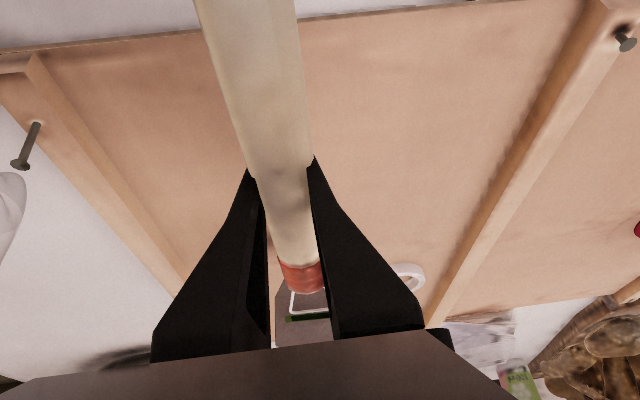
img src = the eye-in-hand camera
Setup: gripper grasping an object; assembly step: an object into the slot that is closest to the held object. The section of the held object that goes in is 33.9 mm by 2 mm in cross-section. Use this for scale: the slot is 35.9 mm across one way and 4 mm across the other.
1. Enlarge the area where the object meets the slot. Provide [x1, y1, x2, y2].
[250, 220, 380, 350]
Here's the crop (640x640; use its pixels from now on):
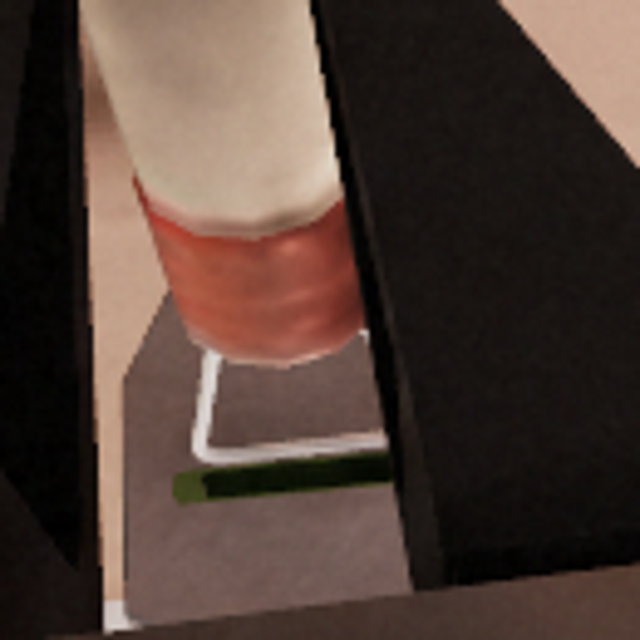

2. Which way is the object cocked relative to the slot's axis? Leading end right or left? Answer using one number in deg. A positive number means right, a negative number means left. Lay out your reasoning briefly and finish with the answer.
Leading end at [317, 448]
50 mm back along its center line: [286, 303]
If it were straight, that would be at [290, 301]
The difference has a component of 4.3 px left
At about 8.48 px/mm, that's 4.3 / 8.48 = 0.5 mm
Its tail end leans asin(0.5 / 50) = 1° that way, so its leading end points right
Answer: 1
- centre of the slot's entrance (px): [325, 473]
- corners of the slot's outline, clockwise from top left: [198, 472], [449, 448], [452, 475], [199, 500]
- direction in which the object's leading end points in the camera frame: [0.06, 0.57, 0.82]
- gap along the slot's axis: 8.2 mm
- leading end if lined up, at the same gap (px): [321, 454]
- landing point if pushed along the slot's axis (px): [321, 468]
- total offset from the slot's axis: 0.9 mm
